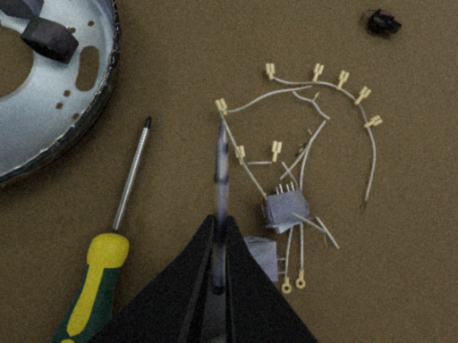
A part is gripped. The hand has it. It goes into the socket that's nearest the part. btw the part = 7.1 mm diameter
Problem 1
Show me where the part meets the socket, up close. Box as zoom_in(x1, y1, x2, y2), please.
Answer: zoom_in(170, 220, 270, 320)
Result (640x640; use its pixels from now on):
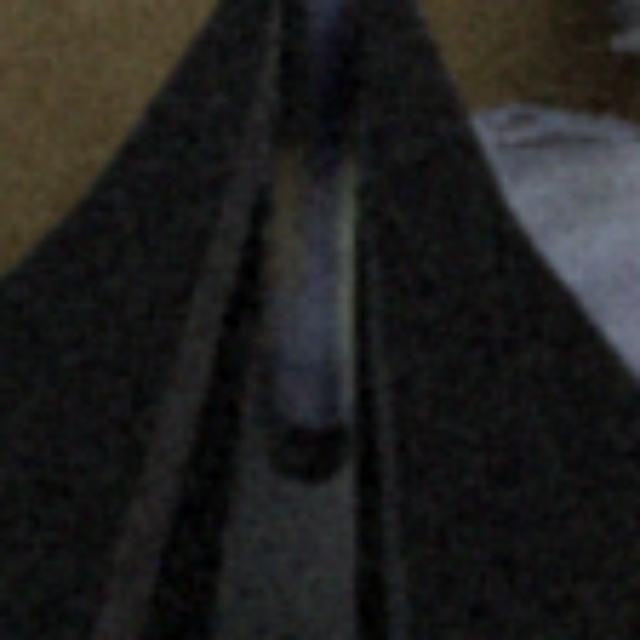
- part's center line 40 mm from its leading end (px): (322, 49)
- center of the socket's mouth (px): (306, 441)
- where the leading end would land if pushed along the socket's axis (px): (311, 414)
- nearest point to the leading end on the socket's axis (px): (309, 425)
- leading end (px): (314, 399)
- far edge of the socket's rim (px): (313, 401)

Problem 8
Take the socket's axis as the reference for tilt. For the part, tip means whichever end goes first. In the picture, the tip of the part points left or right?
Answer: right

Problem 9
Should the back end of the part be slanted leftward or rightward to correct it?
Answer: It should be slanted rightward.
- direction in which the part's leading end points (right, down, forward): [-0.03, 0.91, 0.41]
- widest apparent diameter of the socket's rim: 91 px
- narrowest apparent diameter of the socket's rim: 80 px

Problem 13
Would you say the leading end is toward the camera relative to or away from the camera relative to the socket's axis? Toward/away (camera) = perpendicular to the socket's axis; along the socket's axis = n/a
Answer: away

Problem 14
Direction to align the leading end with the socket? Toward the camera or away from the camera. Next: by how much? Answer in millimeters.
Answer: toward, 2.7 mm
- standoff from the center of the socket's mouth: 2.0 mm

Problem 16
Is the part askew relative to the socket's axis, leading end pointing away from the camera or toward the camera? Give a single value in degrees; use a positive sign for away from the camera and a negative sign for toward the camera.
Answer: 2.0
